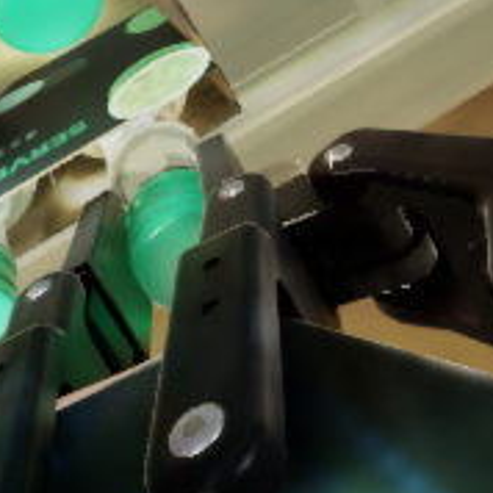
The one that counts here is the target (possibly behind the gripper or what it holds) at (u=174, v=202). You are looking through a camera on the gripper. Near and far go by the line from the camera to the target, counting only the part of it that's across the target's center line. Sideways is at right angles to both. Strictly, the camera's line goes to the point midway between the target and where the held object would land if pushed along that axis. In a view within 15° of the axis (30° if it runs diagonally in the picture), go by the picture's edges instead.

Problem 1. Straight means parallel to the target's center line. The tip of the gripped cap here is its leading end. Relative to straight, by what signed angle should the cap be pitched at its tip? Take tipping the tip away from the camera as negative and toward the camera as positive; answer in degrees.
+4°

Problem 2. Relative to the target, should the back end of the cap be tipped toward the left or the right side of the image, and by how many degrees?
Toward the right side, 9 degrees

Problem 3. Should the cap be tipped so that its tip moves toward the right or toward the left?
Its tip should move toward the left.
